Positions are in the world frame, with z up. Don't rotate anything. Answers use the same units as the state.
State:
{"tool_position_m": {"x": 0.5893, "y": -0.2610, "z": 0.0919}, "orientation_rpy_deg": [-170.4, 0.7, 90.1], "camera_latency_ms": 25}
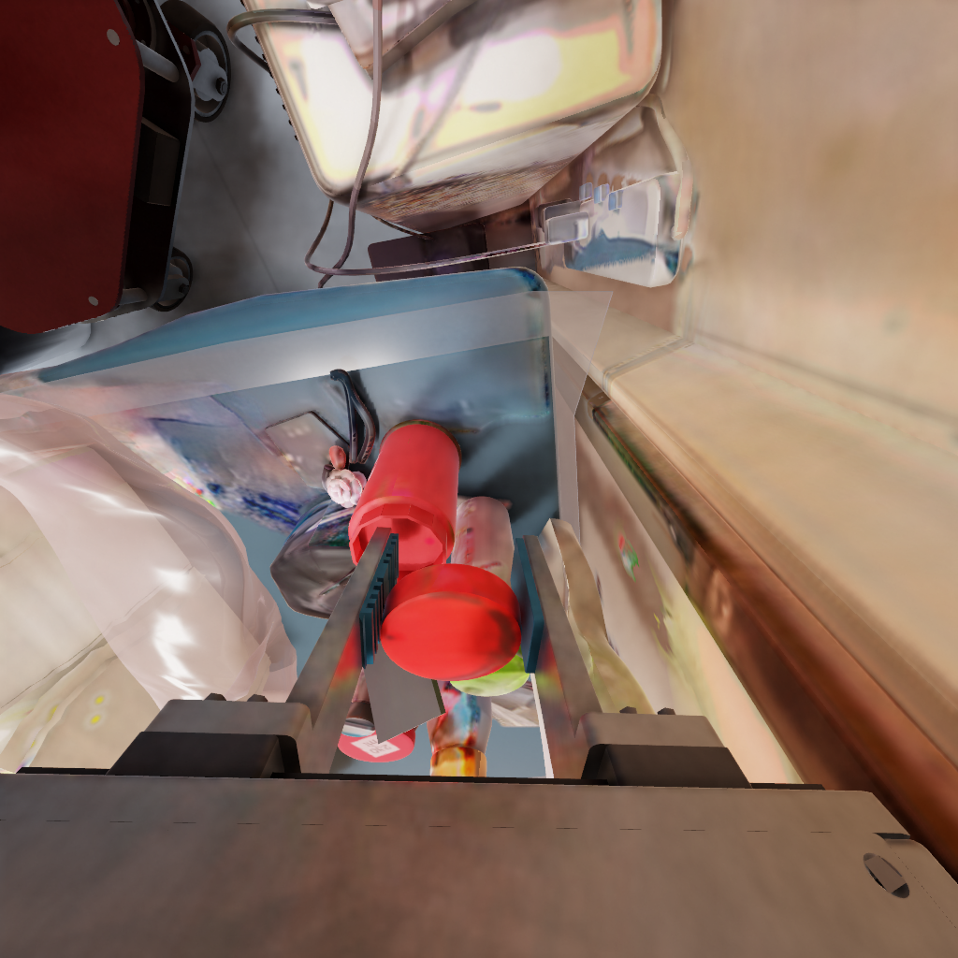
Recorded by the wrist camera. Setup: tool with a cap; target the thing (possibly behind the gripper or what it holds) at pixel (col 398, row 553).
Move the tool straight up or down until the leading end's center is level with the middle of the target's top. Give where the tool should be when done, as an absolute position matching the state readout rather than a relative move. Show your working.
Now at {"x": 0.5893, "y": -0.2610, "z": 0.0919}
Move by {"x": 0.0000, "y": 0.0000, "z": -0.0310}
x: 0.5893 + 0.0000 = 0.5893
y: -0.2610 + 0.0000 = -0.2610
z: 0.0919 - 0.0310 = 0.0609
So: {"x": 0.5893, "y": -0.2610, "z": 0.0609}
